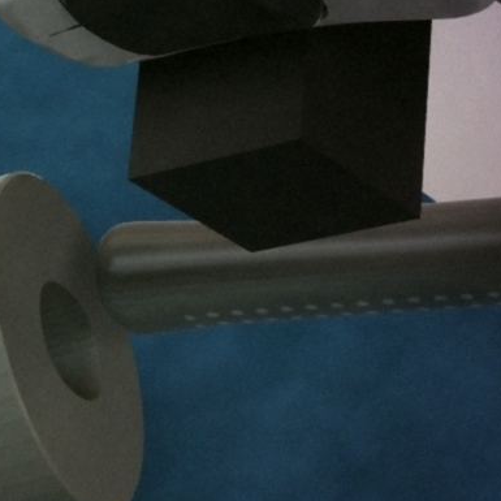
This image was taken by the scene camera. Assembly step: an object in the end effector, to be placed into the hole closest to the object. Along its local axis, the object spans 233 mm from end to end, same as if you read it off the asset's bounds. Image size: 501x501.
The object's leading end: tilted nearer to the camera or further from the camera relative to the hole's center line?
Further
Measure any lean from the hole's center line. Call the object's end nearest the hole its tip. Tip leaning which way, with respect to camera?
Away from the camera.
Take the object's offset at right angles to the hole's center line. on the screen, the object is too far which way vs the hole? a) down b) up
b
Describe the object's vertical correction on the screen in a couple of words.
Move it down
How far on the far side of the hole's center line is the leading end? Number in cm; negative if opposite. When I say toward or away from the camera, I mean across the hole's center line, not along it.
0.24
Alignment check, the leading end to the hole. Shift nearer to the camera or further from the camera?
Nearer
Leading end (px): (119, 280)
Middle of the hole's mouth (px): (71, 341)
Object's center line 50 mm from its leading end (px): (383, 260)
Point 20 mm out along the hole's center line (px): (172, 311)
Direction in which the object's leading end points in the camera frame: [-0.89, 0.07, 0.45]
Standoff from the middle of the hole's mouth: 1.13 cm
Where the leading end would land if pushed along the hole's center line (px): (63, 297)
